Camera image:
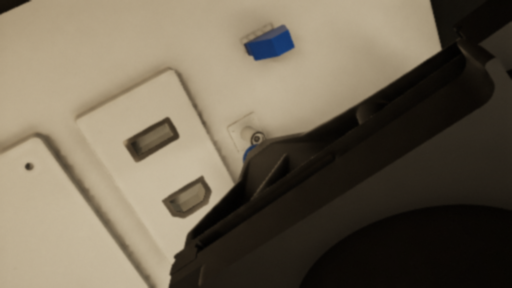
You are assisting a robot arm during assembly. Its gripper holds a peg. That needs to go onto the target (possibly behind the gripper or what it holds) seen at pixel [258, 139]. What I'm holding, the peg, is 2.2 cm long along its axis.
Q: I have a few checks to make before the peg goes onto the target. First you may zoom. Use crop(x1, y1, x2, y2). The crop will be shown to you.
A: crop(190, 90, 290, 190)
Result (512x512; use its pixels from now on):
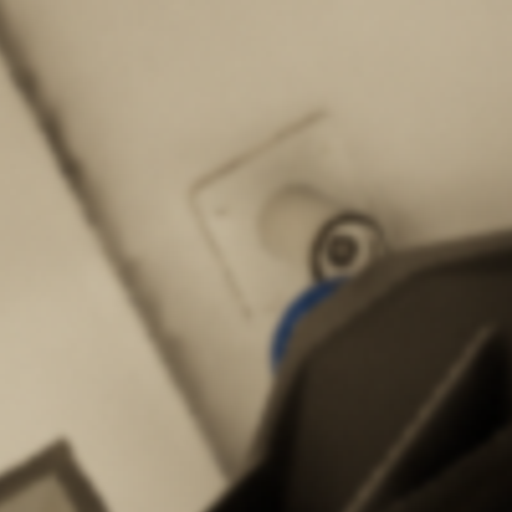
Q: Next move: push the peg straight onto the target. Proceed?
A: No. Tilt the peg's rear end 5 degrees right, pivoting on its leading end. Move the peg 6.7 mm right and 5.2 mm up in the image. Then guide it straight on.
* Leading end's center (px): (343, 350)
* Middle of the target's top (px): (351, 255)
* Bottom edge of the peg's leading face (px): (343, 425)
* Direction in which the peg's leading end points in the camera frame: [-0.31, -0.23, 0.92]
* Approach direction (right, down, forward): [-0.39, -0.24, 0.89]
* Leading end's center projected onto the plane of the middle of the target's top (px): (289, 313)
